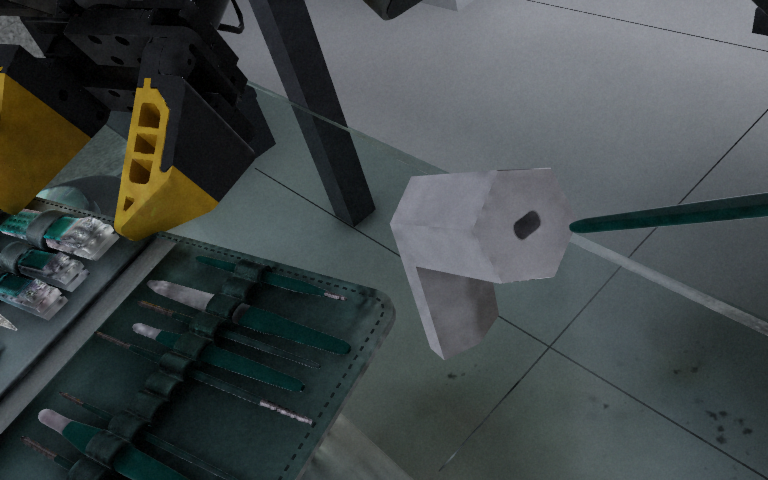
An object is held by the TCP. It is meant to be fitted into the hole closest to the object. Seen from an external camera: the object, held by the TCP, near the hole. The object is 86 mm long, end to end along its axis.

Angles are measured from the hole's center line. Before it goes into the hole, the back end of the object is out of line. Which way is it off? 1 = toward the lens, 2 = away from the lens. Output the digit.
2
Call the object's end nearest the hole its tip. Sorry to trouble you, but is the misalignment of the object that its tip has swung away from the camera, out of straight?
No
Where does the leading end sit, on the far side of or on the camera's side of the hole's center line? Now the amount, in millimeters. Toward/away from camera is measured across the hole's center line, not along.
0.2 mm to the far side
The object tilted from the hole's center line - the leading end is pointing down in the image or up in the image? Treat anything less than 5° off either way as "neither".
down
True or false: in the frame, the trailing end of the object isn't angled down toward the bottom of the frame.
True
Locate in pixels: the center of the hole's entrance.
[527, 225]
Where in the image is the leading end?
[571, 227]
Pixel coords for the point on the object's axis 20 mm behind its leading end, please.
[666, 215]
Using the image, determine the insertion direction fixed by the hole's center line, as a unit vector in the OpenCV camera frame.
[-0.40, -0.05, 0.92]
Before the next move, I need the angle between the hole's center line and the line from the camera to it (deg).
36
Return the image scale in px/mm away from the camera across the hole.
3.8
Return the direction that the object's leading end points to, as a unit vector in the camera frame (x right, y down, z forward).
[-0.60, 0.08, 0.80]
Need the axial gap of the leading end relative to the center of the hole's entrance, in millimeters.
14.6
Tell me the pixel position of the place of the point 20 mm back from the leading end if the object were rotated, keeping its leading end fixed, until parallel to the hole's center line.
[649, 231]
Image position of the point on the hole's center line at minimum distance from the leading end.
[571, 227]
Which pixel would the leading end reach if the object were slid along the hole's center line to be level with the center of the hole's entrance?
[527, 224]
